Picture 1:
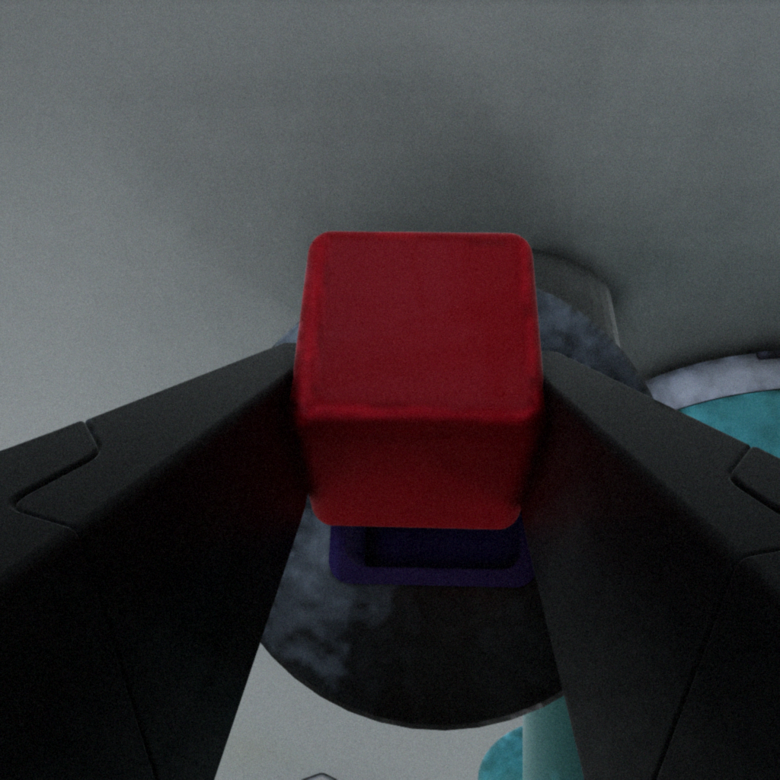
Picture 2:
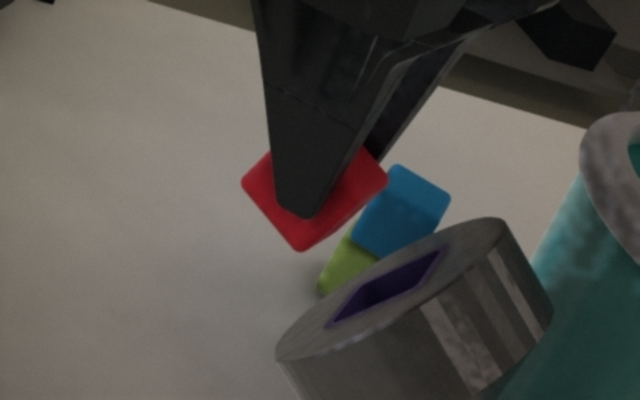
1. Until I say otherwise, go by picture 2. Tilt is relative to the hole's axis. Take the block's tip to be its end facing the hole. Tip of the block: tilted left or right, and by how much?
Right by 9.3°

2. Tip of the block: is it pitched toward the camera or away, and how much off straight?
Toward, 13.1°

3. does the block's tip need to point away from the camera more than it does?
yes

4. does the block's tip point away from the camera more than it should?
no
